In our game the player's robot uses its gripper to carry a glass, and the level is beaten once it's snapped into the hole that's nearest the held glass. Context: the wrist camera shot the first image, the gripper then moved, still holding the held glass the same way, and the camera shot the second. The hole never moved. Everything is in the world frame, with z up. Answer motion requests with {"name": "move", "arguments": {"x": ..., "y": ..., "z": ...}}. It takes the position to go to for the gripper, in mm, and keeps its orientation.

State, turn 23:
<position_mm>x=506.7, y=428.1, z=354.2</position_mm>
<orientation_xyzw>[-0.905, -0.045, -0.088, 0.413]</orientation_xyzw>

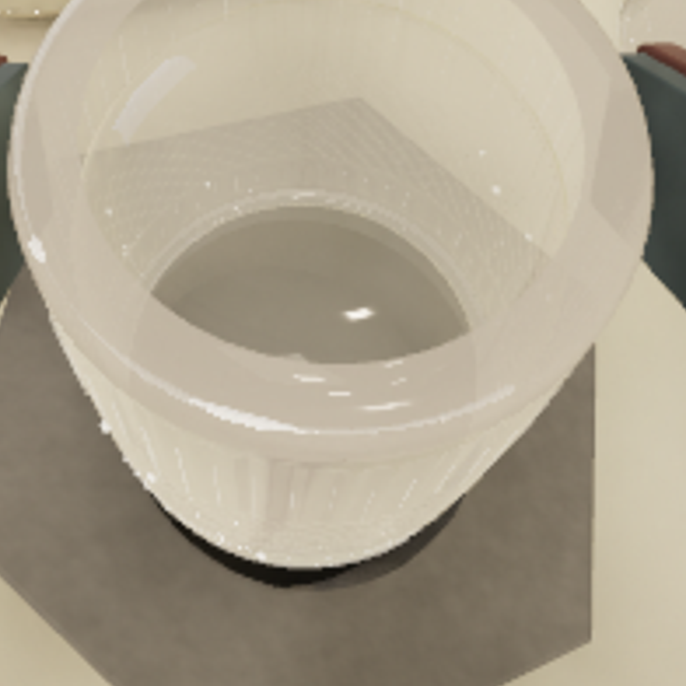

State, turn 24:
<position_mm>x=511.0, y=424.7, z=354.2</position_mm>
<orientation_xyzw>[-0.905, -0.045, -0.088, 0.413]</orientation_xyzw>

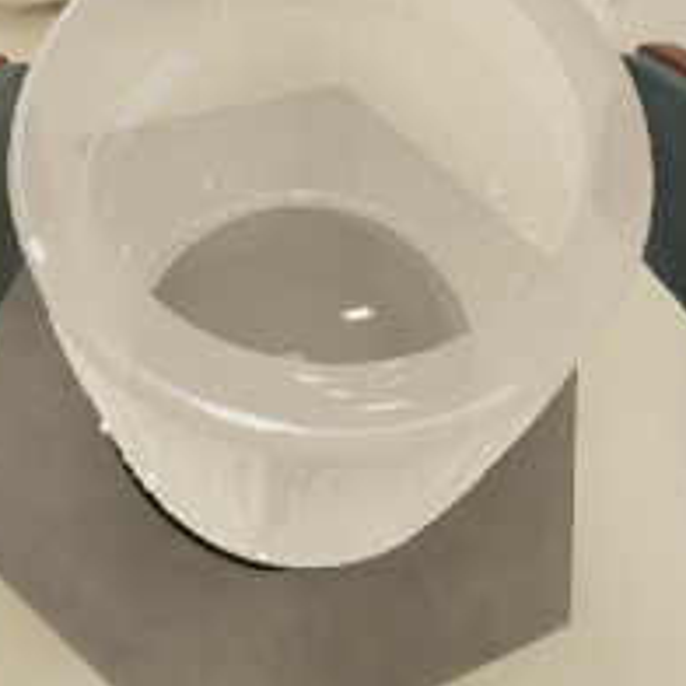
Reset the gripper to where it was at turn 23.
{"name": "move", "arguments": {"x": 506.7, "y": 428.1, "z": 354.2}}

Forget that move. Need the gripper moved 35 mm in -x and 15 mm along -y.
{"name": "move", "arguments": {"x": 476.0, "y": 409.7, "z": 354.2}}
